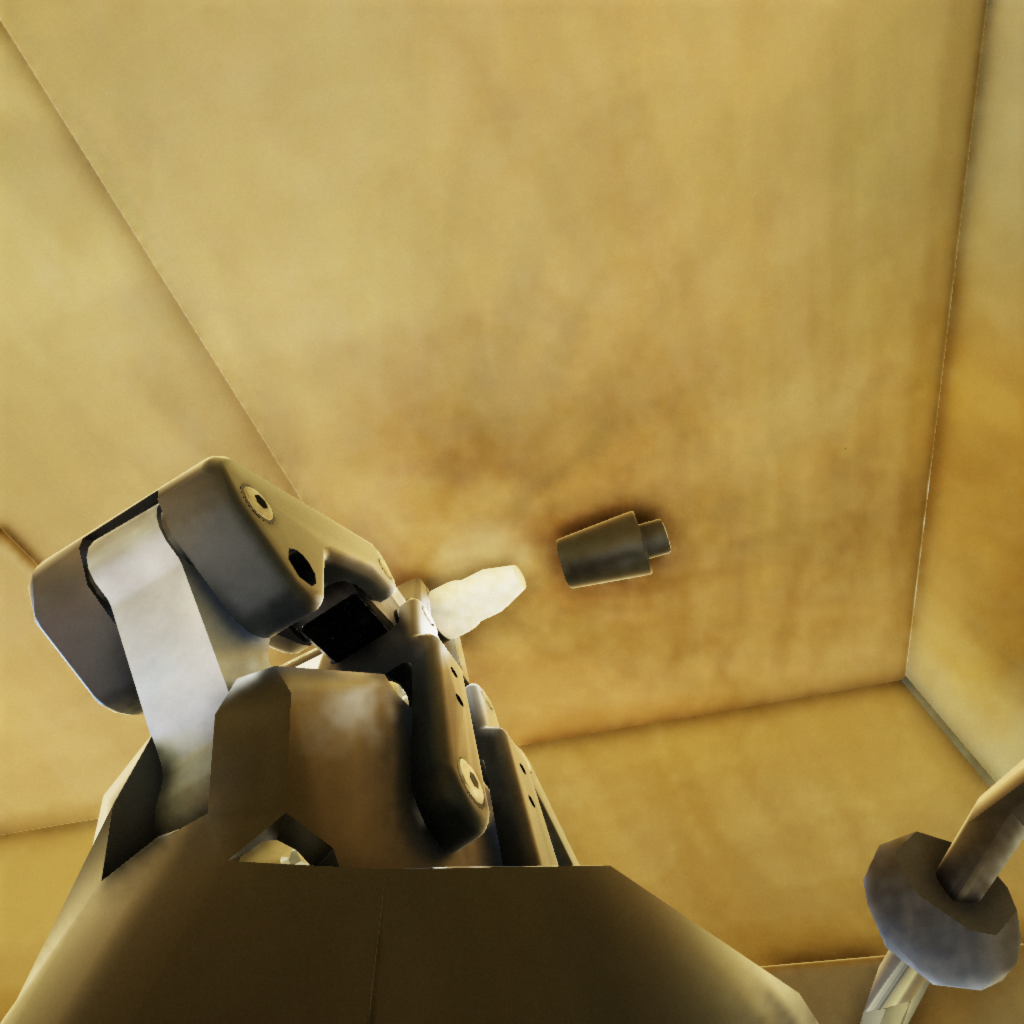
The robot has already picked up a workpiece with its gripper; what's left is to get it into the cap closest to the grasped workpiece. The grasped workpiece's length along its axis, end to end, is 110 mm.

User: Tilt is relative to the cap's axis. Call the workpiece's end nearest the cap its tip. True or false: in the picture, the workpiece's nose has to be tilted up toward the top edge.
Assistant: False
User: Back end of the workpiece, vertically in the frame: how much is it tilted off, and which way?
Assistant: 10°, down
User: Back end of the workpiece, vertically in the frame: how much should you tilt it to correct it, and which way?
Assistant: 10°, up
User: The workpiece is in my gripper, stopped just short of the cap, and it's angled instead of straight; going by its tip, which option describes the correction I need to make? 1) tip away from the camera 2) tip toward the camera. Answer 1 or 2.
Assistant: 1
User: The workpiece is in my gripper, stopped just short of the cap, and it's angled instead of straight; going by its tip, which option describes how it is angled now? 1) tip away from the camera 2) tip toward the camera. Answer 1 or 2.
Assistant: 2
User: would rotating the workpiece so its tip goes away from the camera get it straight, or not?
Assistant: yes
